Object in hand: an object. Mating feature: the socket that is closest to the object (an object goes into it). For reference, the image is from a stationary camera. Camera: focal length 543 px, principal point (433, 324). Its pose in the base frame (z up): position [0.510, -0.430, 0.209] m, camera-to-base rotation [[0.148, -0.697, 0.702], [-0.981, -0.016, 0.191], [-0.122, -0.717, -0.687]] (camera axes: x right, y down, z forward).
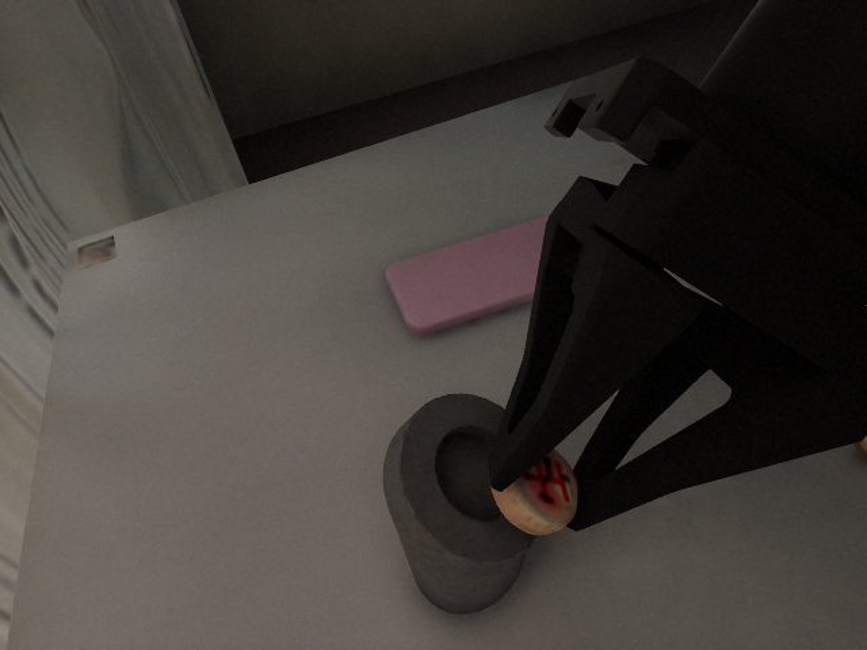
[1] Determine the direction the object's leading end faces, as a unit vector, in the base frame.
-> [-0.02, 0.57, -0.82]
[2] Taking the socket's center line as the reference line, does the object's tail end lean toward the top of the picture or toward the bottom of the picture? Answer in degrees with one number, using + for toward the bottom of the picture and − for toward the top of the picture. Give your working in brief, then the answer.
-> Leading end at (525, 492)
10 mm back along its center line: (544, 478)
If it were straight, that would be at (544, 482)
The difference has a component of 3.1 px toward the top of the picture
At about 3.68 px/mm, that's 3.1 / 3.68 = 0.8 mm
Its tail end leans asin(0.8 / 10) = 5° that way, so its leading end points toward the bottom of the picture
Answer: -5
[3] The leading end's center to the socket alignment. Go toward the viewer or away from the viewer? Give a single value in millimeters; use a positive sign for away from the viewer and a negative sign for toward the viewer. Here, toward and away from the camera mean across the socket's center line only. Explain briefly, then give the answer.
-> Leading end at (525, 492), socket at (478, 471)
Gap along the axis ≈ 11.5 mm
Pushed straight in, it lands at (504, 502)
Its miss has a component of 8.4 px away from the viewer
Scale that way ≈ 2.56 px/mm
Offset = 8.4 / 2.56 = 3.3 mm
Answer: -3.3
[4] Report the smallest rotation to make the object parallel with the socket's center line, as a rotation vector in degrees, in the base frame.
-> [-1, -6, -4]
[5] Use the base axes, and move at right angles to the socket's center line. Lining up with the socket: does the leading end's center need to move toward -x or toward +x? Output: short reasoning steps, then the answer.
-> Move toward the bottom of the picture ≈ -12.2 mm, along [-0.72, -0.53, -0.45]
Move away from the viewer ≈ -3.3 mm, along [0.68, -0.64, -0.34]
x: -12.2 × -0.72 + -3.3 × 0.68 = 6.5 mm
Answer: +x
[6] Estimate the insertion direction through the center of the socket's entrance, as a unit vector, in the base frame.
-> [0.11, 0.55, -0.82]
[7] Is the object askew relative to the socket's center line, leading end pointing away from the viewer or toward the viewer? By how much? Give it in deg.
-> Toward, 6°
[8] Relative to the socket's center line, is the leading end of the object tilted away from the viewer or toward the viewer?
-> Toward
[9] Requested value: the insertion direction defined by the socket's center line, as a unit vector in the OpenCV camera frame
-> [-0.43, 0.51, 0.75]
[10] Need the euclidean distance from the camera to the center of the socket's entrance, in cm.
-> 18.1 cm
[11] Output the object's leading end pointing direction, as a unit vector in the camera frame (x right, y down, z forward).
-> [-0.46, 0.59, 0.66]
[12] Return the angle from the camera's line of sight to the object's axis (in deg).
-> 44°
